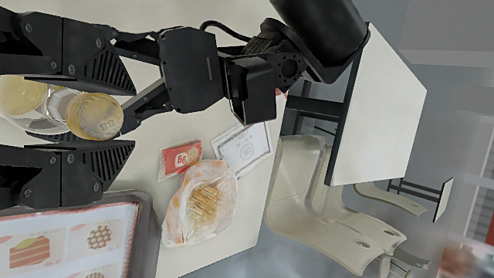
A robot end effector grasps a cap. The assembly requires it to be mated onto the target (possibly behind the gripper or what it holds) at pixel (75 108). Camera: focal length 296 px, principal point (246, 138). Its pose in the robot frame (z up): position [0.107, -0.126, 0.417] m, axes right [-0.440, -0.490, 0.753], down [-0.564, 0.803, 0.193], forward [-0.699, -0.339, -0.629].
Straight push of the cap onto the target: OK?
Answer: Not yet. Tilt the cap's back end 7 deg toward the bottom of the picture, pivoting on its leading end. Shift the cap 1.4 mm toward the top of the picture and 3.6 mm to the near side. Then push it straight on.

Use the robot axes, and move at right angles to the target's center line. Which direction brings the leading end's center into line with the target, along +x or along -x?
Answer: +x

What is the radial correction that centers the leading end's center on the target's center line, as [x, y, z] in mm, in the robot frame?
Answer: [3.8, -0.2, 0.0]

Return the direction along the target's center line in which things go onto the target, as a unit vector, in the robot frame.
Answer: [0.00, 0.00, -1.00]
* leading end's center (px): (90, 116)
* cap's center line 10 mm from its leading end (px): (97, 116)
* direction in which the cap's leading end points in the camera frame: [-0.78, -0.07, 0.62]
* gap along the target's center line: 17.5 mm
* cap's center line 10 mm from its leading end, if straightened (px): (96, 118)
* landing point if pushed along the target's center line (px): (79, 112)
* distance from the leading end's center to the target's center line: 3.8 mm
